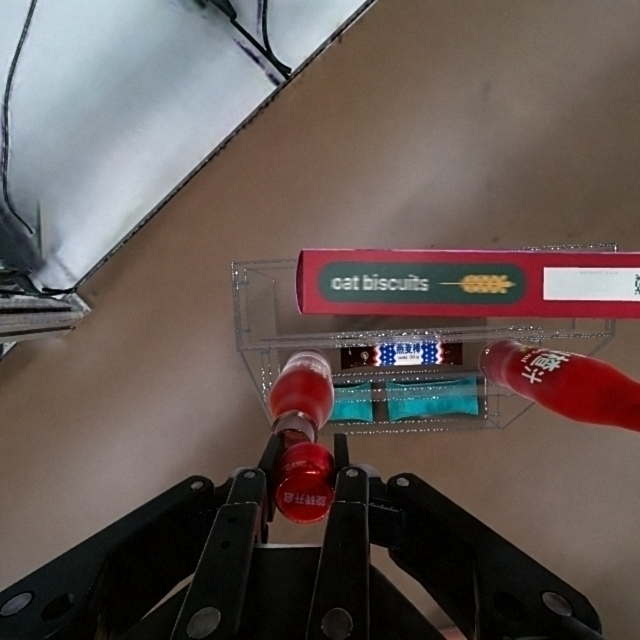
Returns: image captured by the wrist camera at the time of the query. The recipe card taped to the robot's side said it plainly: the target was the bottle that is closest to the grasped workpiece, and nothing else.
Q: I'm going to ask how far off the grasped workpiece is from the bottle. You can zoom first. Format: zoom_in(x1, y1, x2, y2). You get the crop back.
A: zoom_in(250, 390, 380, 520)
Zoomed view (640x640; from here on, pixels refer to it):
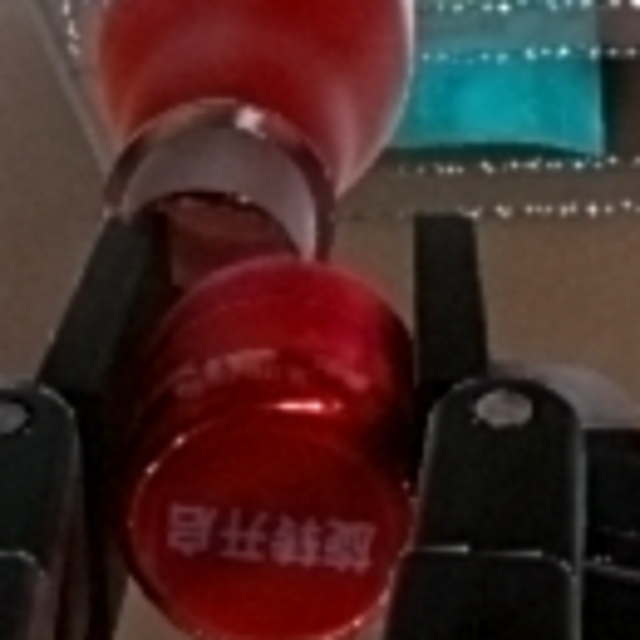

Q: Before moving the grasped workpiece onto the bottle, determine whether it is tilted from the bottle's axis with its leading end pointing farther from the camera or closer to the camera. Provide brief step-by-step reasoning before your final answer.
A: Leading end at [283, 383]
10 mm back along its center line: [277, 457]
If it were straight, that would be at [276, 447]
The difference has a component of 10.0 px farther from the camera
At about 10.34 px/mm, that's 10.0 / 10.34 = 1.0 mm
Its rear end leans asin(1.0 / 10) = 6° that way, so its leading end points closer to the camera
So: Closer
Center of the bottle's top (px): [202, 292]
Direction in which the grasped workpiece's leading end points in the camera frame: [0.01, -0.17, 0.99]
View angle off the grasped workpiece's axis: 38 degrees
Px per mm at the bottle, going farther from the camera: 8.7
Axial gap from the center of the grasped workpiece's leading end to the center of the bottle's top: 14.6 mm
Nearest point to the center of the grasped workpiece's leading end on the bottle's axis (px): [184, 370]
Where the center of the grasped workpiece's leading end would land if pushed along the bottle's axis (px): [291, 304]
